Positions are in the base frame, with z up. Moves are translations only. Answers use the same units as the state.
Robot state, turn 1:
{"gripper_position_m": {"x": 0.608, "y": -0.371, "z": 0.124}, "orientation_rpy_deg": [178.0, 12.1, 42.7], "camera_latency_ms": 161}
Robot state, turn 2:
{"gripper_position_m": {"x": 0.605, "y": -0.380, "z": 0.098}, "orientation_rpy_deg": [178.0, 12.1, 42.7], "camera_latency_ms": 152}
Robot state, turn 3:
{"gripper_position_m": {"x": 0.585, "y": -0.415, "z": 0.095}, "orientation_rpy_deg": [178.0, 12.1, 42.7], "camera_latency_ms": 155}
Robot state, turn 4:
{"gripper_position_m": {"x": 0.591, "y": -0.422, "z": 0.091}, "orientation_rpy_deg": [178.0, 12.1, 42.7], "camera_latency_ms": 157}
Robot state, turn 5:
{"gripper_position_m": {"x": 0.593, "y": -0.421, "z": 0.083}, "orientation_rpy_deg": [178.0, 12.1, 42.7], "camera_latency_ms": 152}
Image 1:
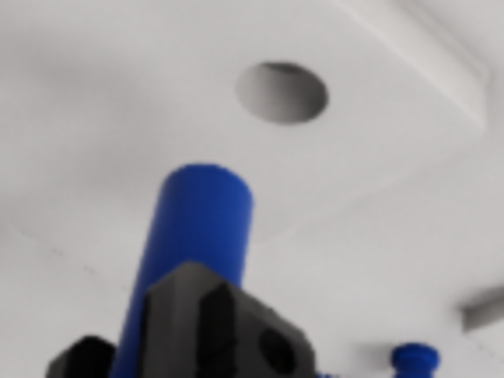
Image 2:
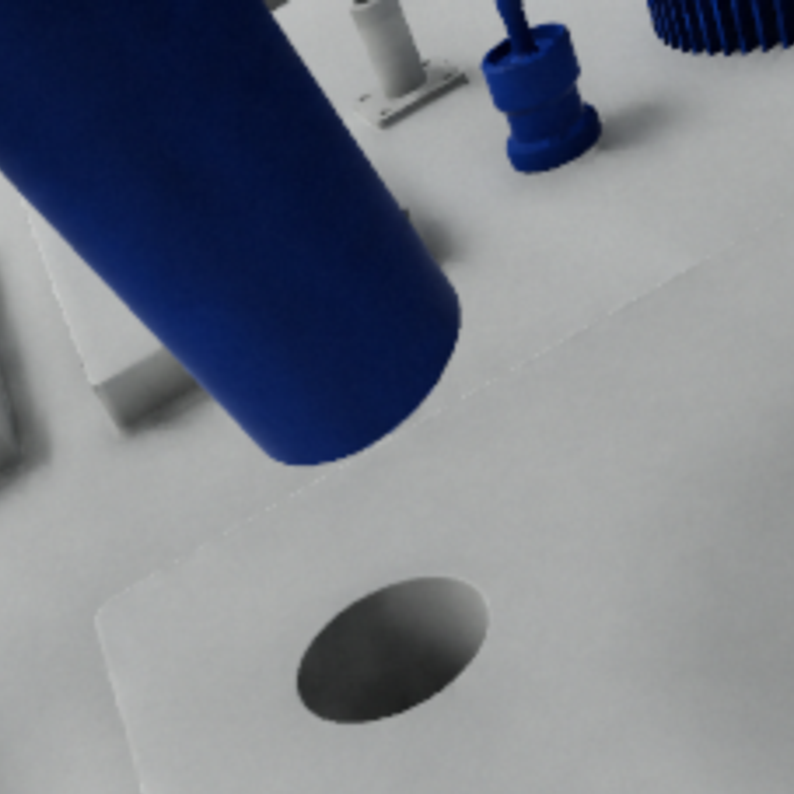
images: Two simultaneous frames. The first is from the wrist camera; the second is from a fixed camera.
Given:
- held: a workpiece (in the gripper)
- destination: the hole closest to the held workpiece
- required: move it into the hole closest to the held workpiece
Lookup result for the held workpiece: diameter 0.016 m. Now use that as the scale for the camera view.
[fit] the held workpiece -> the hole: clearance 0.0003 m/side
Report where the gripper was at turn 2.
{"x": 0.605, "y": -0.380, "z": 0.098}

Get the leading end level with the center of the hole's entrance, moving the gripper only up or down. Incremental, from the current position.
{"x": 0.000, "y": 0.000, "z": -0.025}
